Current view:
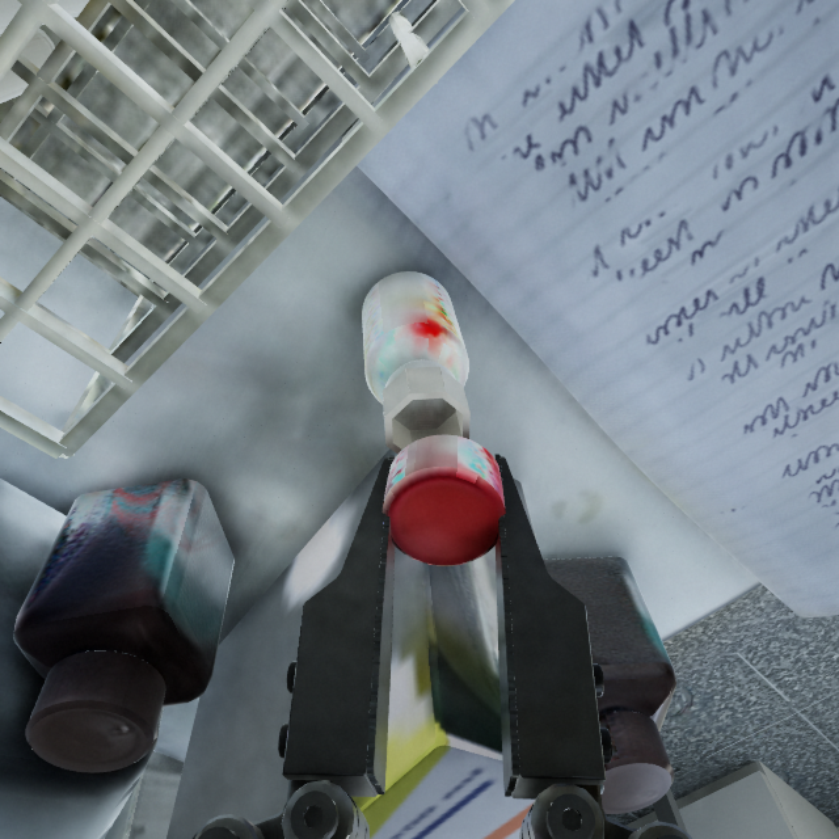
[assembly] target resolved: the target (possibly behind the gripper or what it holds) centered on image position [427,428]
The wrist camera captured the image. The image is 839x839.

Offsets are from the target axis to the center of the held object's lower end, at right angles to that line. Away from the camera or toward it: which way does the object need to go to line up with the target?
toward
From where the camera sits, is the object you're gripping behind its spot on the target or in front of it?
Behind
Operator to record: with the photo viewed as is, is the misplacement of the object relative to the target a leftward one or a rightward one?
Rightward
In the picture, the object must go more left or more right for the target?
More left
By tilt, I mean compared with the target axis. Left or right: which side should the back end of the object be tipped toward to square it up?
Right
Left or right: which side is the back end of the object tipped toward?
Left
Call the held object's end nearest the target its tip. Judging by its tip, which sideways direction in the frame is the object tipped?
Right
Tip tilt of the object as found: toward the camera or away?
As found, the tip is tilted 6° away from the camera.
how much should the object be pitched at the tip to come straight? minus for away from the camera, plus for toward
+6°
